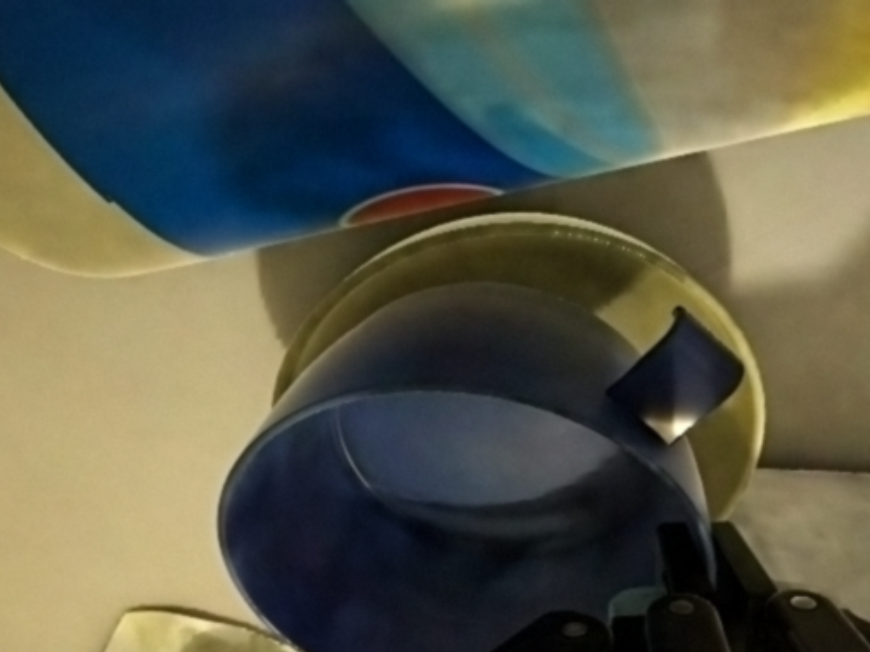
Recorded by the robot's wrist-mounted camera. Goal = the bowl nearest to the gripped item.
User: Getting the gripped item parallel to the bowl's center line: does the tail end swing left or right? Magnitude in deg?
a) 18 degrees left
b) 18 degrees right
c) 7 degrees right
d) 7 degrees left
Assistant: c

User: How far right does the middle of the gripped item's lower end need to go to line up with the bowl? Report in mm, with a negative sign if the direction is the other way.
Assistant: 6.8

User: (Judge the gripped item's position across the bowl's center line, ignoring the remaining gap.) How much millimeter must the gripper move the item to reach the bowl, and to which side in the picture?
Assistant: 6.8 mm to the right

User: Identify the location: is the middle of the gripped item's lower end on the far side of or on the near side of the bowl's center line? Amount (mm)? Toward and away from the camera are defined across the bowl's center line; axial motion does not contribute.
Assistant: Near side, 16.8 mm

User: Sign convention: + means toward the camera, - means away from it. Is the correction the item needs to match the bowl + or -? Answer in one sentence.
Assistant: The correction is -.
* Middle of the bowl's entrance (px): (524, 460)
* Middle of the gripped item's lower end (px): (500, 436)
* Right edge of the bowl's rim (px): (752, 456)
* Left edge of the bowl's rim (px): (285, 463)
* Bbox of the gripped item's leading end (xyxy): [328, 279, 670, 550]
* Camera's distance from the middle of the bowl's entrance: 21.9 cm
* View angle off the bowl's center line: 40 degrees
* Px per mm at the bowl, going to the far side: 2.6
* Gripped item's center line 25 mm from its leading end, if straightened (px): (500, 499)
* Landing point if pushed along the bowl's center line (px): (500, 414)
